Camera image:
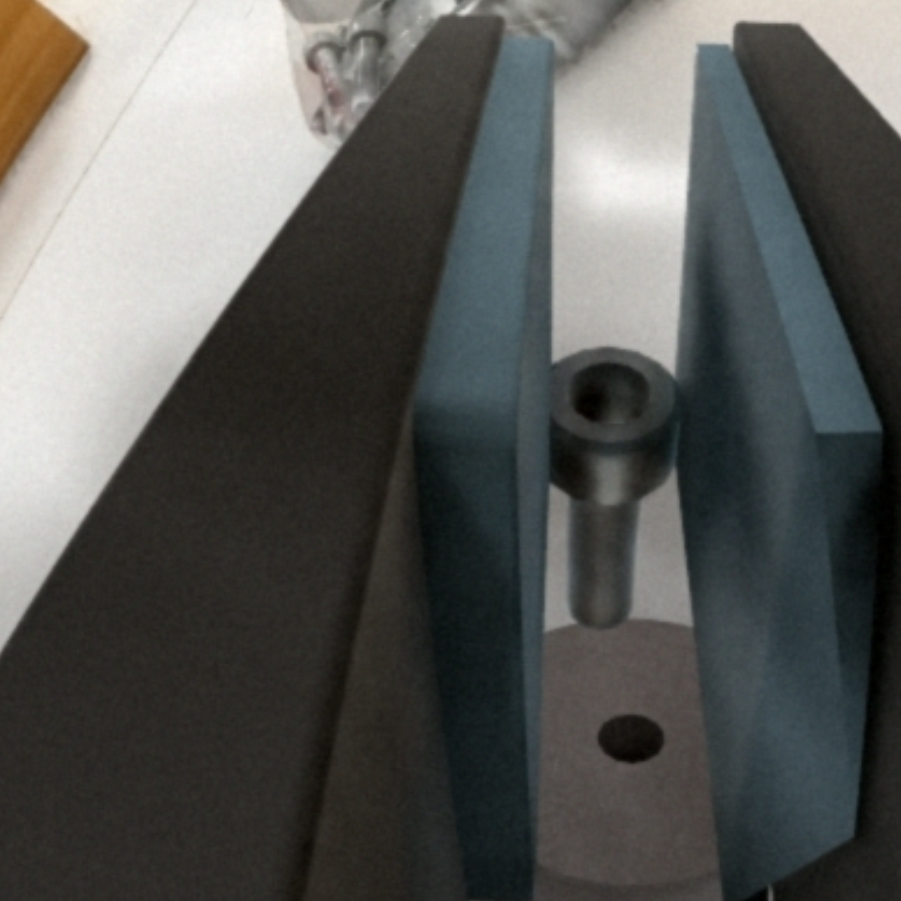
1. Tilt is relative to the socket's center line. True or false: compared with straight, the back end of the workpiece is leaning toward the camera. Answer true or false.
true

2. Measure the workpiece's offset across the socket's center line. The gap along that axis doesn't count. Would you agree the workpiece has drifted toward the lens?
Yes

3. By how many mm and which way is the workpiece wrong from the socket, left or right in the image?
3.2 mm left

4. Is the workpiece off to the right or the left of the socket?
It's off to the left.

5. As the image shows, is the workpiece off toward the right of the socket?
No
